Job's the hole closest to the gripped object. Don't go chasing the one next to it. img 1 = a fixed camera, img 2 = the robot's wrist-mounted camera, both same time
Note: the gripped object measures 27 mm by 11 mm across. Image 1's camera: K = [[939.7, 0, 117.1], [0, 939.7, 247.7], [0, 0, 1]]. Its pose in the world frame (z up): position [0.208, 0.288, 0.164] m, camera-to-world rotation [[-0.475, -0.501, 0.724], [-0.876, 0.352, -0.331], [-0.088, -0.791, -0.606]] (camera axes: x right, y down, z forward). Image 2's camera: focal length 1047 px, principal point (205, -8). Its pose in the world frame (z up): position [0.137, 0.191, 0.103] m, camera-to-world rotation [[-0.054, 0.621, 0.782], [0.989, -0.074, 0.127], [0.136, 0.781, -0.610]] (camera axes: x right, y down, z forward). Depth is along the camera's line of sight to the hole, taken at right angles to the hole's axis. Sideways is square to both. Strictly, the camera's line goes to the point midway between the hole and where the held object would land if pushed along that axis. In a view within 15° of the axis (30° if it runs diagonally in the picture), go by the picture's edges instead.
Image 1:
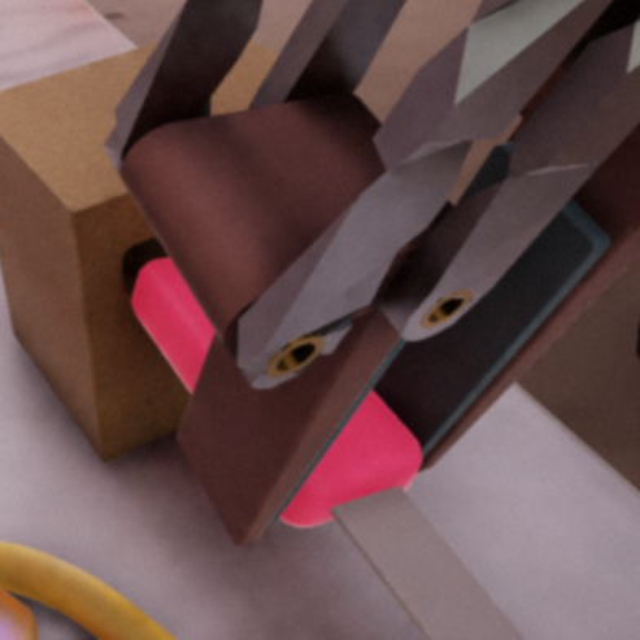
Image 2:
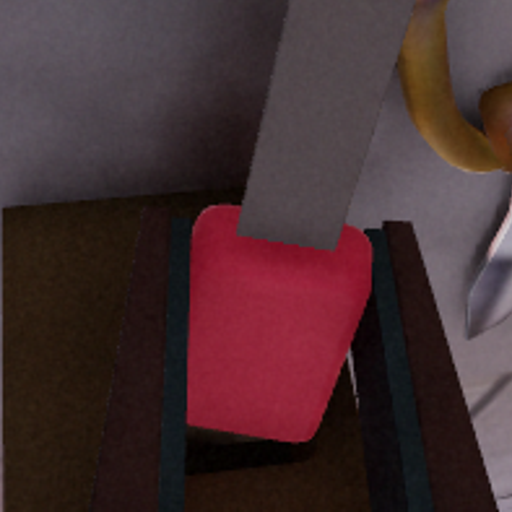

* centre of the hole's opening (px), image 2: (237, 432)
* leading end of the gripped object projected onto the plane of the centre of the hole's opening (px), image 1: (181, 267)
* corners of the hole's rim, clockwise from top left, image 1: (120, 250), (246, 201), (245, 251), (125, 300)
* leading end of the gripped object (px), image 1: (184, 270)
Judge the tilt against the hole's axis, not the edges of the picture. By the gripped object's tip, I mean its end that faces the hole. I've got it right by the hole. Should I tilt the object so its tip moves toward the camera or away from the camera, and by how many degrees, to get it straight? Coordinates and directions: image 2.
Tip away from the camera, 7°
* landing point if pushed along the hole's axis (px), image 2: (241, 411)
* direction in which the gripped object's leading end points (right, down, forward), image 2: [-0.08, 0.70, 0.71]
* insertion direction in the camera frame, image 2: [-0.05, 0.62, 0.78]
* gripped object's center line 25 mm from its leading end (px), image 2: (258, 345)
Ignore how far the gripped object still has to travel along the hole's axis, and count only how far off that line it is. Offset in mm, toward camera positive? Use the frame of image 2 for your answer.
-3.8 mm
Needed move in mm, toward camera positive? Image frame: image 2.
3.8 mm
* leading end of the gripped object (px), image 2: (241, 409)
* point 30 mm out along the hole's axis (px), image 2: (251, 378)
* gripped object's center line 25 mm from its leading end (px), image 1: (252, 356)
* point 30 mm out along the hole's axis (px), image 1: (276, 337)
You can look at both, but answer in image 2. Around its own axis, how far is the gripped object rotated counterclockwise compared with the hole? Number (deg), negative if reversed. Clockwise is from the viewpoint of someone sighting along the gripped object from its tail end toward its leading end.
-15
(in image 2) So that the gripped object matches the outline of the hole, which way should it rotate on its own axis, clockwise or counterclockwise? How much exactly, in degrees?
counterclockwise, 15 degrees
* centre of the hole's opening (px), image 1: (186, 250)
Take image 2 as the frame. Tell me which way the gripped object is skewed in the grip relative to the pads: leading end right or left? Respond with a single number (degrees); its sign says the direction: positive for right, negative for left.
-1
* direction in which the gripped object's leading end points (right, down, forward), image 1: [-0.44, -0.60, 0.67]
